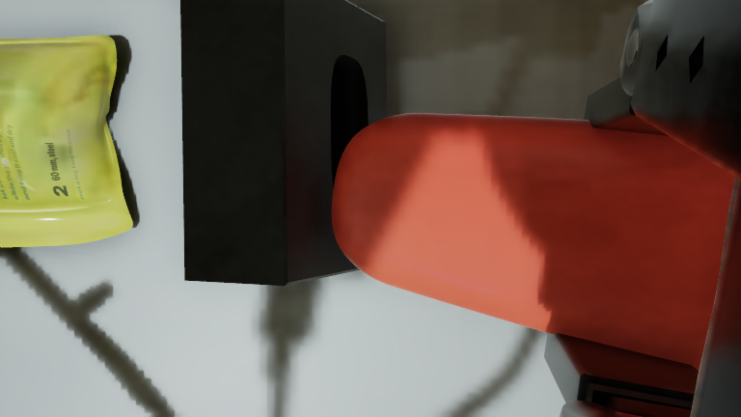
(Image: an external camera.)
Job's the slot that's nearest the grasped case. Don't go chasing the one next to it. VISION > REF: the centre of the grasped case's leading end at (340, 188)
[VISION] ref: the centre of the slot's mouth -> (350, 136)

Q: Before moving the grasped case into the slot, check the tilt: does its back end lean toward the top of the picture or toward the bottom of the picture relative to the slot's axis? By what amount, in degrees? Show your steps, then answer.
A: Leading end at (340, 188)
50 mm back along its center line: (574, 229)
If it were straight, that would be at (577, 182)
The difference has a component of 47.0 px toward the bottom of the picture
At about 5.37 px/mm, that's 47.0 / 5.37 = 8.8 mm
Its back end leans asin(8.8 / 50) = 10° that way, so its leading end points toward the top of the picture
So: down, 10°
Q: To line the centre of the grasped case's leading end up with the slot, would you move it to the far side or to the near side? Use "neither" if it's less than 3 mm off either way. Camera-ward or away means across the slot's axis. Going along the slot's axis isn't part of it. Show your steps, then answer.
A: Leading end at (340, 188), slot at (350, 136)
Gap along the axis ≈ 3.8 mm
Pushed straight in, it lands at (325, 189)
Its miss has a component of 27.7 px to the near side
Scale that way ≈ 2.13 px/mm
Offset = 27.7 / 2.13 = 13.0 mm
So: far side
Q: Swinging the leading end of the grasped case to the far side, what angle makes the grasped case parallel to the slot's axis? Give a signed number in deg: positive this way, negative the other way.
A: +1
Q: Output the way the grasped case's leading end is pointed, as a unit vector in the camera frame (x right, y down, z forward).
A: [-0.89, -0.17, 0.42]
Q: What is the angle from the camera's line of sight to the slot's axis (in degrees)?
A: 62°
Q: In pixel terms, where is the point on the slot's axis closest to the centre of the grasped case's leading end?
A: (365, 135)
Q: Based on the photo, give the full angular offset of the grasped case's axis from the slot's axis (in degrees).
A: 10°
